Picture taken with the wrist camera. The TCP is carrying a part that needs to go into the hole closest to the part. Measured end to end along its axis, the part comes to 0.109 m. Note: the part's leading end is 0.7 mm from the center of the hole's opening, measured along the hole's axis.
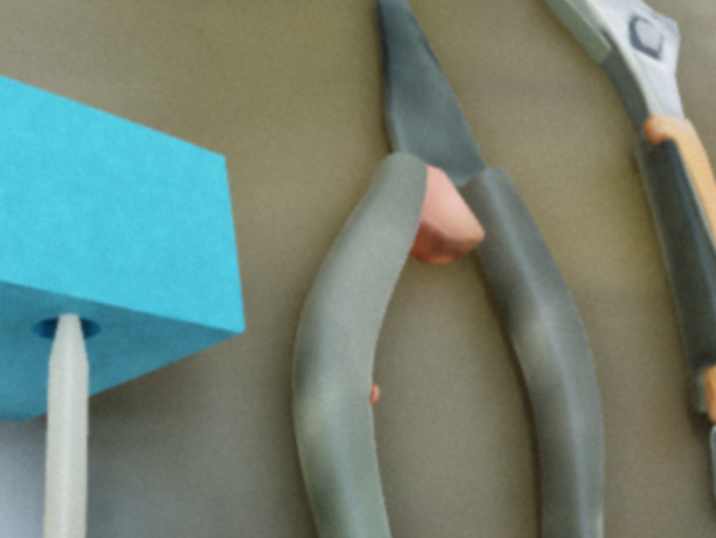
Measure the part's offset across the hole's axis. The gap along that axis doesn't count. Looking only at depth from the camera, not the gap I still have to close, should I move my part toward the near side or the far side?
Toward the far side.
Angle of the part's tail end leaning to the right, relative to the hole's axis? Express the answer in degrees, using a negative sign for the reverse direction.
-1.2
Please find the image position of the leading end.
(69, 316)
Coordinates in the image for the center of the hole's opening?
(66, 329)
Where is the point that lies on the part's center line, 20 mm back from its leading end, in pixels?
(65, 481)
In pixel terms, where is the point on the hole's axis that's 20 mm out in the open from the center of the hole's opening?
(66, 482)
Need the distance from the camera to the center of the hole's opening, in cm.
9.8 cm
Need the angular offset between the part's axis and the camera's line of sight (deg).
71.3 degrees
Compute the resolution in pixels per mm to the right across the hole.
7.7
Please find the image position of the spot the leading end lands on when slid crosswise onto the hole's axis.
(66, 334)
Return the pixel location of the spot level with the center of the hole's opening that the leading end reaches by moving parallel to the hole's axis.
(69, 311)
